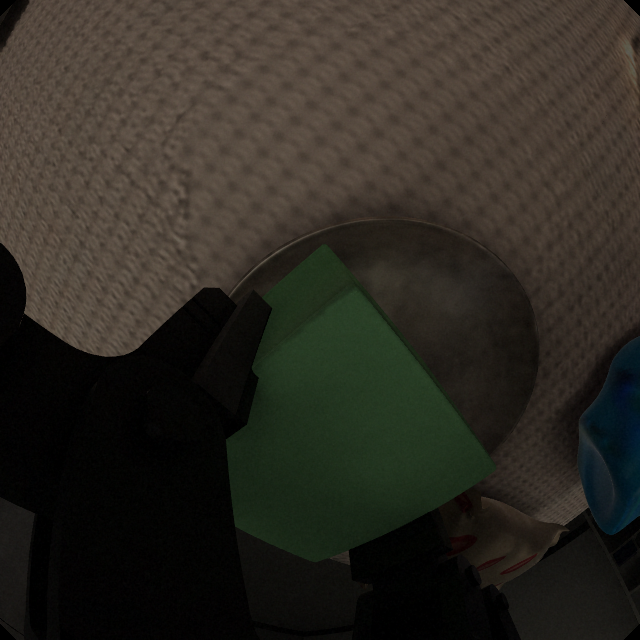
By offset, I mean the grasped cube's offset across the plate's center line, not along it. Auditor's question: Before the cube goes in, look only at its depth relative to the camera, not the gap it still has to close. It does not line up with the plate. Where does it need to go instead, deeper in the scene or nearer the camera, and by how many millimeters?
Deeper in the scene, 31.1 mm
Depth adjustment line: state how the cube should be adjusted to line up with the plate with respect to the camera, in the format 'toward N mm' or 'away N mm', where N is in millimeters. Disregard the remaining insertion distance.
away 31.1 mm
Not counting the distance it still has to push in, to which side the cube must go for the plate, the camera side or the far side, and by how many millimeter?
To the far side, 31.1 mm.
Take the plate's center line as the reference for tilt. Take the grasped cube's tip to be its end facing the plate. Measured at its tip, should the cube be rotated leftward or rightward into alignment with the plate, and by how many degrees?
Rightward, 4°
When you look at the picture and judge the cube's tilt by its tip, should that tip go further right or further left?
The tip should go further right.
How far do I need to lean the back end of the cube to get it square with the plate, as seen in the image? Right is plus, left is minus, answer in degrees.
-4°
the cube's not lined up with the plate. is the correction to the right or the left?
to the right
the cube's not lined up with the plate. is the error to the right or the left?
to the left
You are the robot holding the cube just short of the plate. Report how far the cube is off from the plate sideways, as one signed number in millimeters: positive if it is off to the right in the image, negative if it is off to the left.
-19.5 mm
